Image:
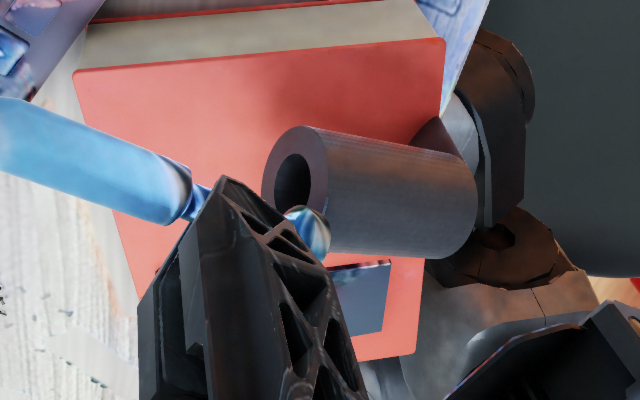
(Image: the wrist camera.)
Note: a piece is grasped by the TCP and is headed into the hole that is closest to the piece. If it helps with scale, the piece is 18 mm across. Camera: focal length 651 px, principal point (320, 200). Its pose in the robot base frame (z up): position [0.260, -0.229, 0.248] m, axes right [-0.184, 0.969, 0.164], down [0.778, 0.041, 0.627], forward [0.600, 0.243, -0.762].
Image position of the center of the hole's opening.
(291, 187)
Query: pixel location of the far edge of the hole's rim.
(274, 186)
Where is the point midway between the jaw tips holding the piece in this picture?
(215, 201)
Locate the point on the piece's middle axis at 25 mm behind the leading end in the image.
(226, 213)
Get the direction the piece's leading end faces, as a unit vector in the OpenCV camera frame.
[0.74, 0.33, 0.58]
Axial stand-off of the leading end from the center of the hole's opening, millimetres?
2.5 mm
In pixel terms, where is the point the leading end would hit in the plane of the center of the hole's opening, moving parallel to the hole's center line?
(316, 245)
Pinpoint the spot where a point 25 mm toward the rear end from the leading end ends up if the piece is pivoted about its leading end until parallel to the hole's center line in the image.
(218, 239)
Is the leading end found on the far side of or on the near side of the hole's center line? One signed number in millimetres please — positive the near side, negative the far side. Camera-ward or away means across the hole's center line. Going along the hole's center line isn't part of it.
14.5
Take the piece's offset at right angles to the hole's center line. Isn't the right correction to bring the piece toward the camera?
No
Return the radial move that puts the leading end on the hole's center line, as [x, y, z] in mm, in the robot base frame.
[-3.2, -4.2, -20.0]
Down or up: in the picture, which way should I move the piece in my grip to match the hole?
up
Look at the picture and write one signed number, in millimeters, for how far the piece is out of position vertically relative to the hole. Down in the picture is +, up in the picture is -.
+14.8 mm
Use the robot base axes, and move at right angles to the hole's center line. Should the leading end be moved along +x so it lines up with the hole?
no
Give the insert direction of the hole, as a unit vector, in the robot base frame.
[0.27, 0.93, -0.24]
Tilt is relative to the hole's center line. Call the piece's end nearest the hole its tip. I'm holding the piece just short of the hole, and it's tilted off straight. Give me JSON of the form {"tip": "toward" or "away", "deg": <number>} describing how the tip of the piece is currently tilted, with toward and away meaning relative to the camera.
{"tip": "away", "deg": 2}
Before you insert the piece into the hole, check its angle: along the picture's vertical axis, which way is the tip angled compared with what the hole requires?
Down
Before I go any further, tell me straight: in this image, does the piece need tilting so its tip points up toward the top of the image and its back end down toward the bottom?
Yes
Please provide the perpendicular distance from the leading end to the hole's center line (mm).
20.7
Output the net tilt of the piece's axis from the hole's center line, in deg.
14
